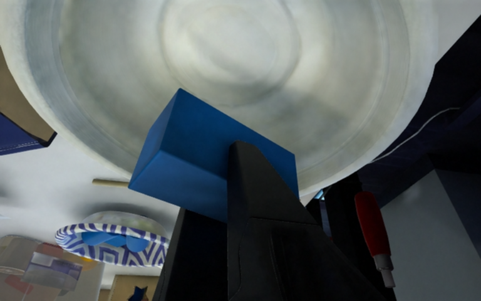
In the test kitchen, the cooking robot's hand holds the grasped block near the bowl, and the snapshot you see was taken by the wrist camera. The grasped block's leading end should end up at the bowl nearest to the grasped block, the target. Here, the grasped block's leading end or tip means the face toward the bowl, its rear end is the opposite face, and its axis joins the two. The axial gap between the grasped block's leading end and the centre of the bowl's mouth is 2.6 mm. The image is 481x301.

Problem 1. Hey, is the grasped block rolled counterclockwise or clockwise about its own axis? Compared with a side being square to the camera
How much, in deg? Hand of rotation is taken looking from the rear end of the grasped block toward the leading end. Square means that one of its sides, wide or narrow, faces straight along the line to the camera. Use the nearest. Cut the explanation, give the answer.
Clockwise, 30°

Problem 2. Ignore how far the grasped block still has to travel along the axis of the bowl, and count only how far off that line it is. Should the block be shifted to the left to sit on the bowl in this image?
Yes

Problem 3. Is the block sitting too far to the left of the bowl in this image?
No

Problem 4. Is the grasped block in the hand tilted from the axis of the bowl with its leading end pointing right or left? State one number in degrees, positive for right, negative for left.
1

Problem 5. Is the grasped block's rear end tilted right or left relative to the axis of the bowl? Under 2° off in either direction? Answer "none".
none

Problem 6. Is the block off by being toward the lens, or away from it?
Away from the lens, 11.0 mm.

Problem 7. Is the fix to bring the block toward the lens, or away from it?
Toward the lens, 11.0 mm.

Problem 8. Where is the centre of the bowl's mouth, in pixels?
[221, 120]

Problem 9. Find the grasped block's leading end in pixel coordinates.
[224, 142]

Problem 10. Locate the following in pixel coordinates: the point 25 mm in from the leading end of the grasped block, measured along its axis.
[219, 190]

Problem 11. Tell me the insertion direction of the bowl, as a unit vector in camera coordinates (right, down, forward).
[0.03, -0.78, 0.62]

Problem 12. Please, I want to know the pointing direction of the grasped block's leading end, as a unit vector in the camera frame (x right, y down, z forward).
[0.05, -0.77, 0.63]

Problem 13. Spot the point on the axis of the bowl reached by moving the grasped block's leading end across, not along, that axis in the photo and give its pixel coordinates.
[220, 124]

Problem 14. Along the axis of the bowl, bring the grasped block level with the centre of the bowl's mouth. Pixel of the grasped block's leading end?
[225, 137]
